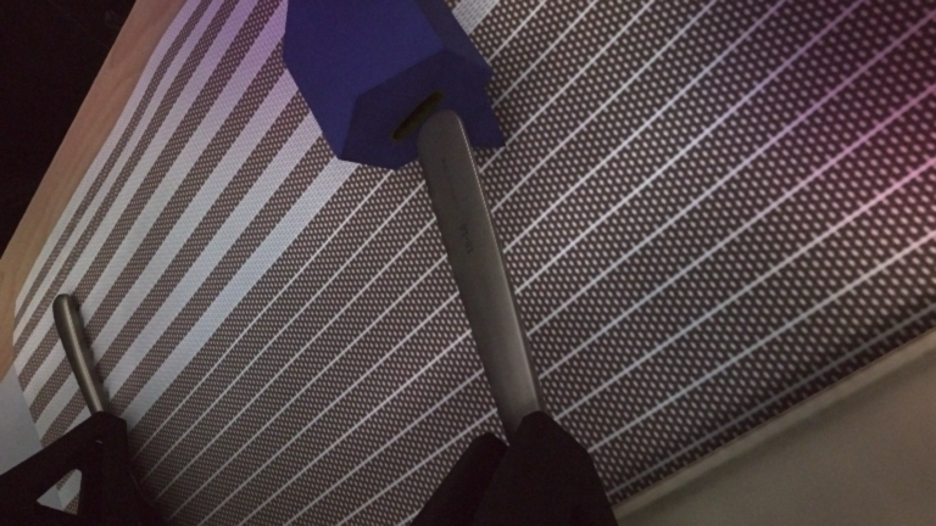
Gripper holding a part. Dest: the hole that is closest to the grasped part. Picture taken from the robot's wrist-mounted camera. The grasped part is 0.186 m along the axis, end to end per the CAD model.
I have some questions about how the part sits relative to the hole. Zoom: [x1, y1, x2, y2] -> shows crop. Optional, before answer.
[290, 0, 680, 390]
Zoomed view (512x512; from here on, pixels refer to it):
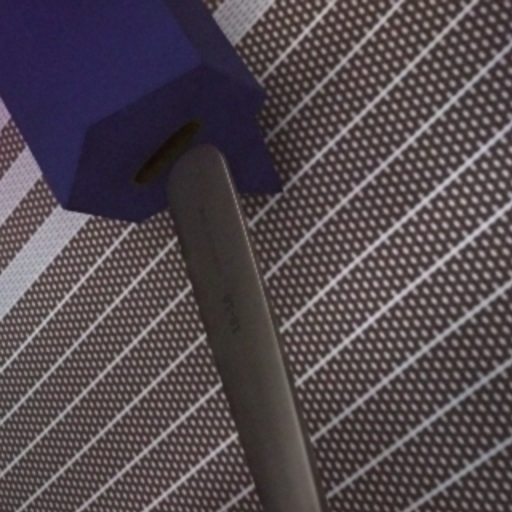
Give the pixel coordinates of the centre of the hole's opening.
[166, 153]
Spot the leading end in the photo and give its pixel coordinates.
[188, 153]
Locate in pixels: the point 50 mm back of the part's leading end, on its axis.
[268, 412]
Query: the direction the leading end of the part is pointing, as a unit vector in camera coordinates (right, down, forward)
[-0.26, -0.86, 0.44]
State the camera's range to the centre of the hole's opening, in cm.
14.8 cm
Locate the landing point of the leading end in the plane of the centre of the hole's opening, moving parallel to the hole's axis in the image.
[168, 122]
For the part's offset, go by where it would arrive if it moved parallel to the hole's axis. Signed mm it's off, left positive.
-3.3 mm
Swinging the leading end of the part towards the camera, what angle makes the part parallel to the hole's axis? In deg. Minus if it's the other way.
11
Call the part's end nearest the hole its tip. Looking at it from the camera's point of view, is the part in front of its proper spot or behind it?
front
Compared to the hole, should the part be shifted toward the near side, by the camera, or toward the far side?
Toward the far side, 8.1 mm.
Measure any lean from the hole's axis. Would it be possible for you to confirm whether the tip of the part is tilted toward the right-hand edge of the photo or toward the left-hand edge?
It is tilted toward the right-hand edge.
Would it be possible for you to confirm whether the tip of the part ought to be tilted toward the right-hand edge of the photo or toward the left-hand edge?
It ought to be tilted toward the left-hand edge.
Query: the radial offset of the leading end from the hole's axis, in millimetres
8.7 mm
